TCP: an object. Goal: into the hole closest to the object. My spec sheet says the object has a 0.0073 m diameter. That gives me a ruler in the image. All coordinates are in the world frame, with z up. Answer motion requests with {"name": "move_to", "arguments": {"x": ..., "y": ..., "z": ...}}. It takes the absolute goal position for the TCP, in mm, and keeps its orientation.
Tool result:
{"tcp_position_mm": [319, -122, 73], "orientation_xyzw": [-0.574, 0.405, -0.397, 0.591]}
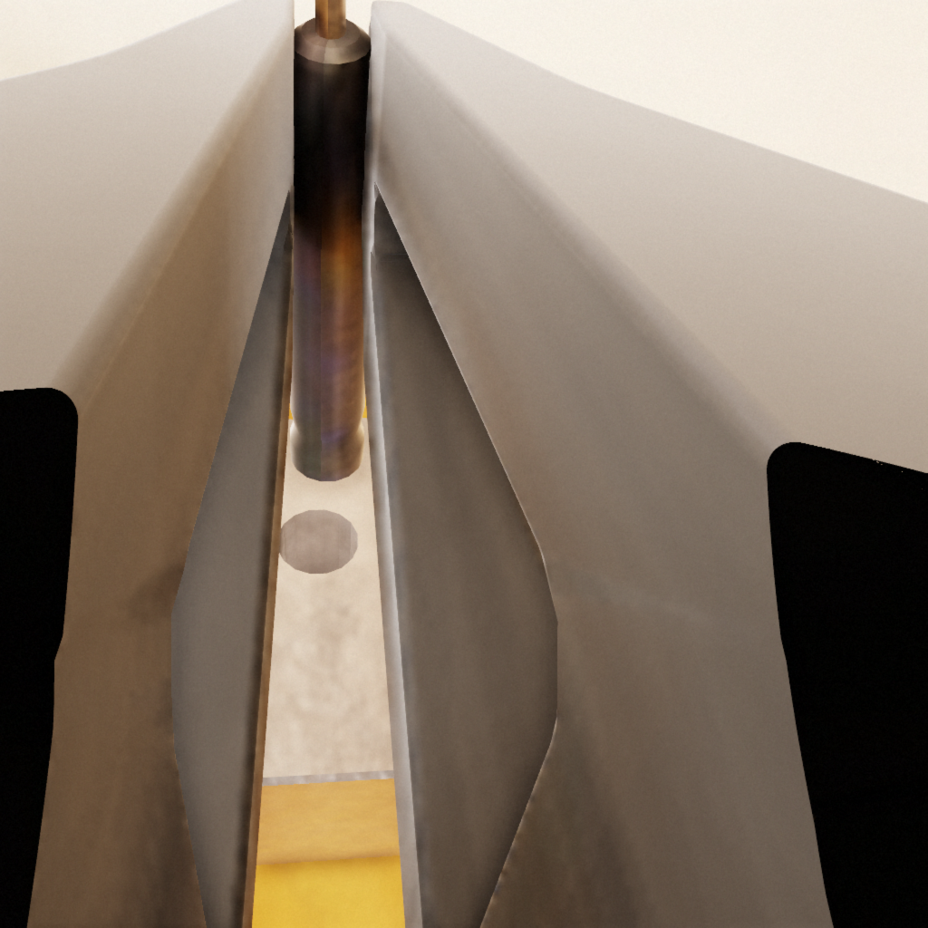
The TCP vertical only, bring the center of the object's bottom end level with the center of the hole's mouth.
{"name": "move_to", "arguments": {"x": 319, "y": -122, "z": 60}}
